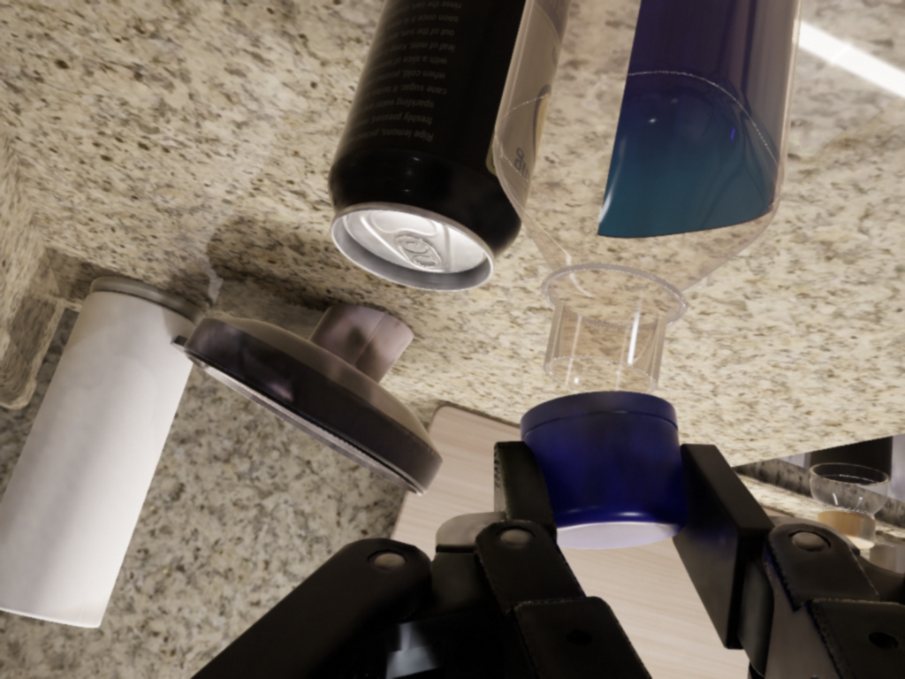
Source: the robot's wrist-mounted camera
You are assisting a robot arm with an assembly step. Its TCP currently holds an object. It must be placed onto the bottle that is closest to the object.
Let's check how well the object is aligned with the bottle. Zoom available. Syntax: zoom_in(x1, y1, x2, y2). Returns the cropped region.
zoom_in(440, 220, 810, 590)
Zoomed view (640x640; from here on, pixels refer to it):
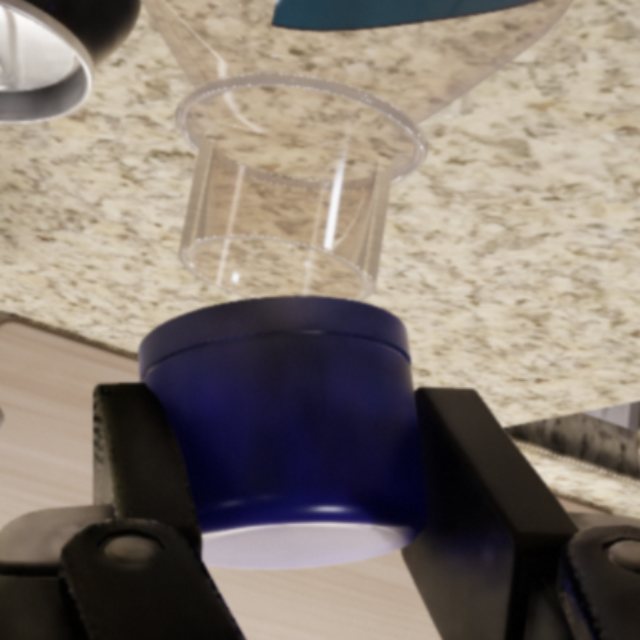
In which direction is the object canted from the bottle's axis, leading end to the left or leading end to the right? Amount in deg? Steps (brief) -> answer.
Leading end at [270, 343]
20 mm back along its center line: [287, 516]
If it were straight, that would be at [241, 514]
The difference has a component of 45.7 px to the right
At about 9.27 px/mm, that's 45.7 / 9.27 = 4.9 mm
Its back end leans asin(4.9 / 20) = 14° that way, so its leading end points to the left
Final answer: 14° left
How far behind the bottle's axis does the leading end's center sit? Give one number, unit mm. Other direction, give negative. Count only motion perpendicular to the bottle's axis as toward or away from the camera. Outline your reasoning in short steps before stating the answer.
Leading end at [270, 343], bottle at [275, 271]
Gap along the axis ≈ 13.8 mm
Pushed straight on, it lands at [289, 233]
Its miss has a component of 40.3 px toward the viewer
Scale that way ≈ 2.84 px/mm
Offset = 40.3 / 2.84 = 14.2 mm
Final answer: -14.2
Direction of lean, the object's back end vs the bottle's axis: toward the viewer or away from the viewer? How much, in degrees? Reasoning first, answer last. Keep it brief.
If it were straight, the object would be seen about 73° from end-on
It's seen about 71° from end-on
Its back end leans 73 - 71 = 2° toward the viewer, so its leading end points away from the viewer
Final answer: 2° toward
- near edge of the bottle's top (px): [281, 236]
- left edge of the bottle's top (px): [177, 254]
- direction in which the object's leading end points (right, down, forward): [-0.02, -0.91, 0.42]
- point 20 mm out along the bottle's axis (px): [249, 422]
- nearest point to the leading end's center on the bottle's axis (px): [257, 374]
